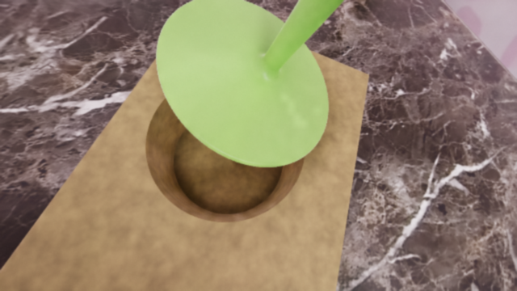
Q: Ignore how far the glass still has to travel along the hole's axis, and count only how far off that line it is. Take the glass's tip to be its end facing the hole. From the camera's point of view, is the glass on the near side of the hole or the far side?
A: The far side.
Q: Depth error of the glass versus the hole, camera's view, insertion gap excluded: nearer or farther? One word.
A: farther
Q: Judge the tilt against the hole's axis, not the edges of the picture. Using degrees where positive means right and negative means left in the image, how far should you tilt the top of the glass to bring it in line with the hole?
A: -17°
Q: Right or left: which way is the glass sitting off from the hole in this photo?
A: right
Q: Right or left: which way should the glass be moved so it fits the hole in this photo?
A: left
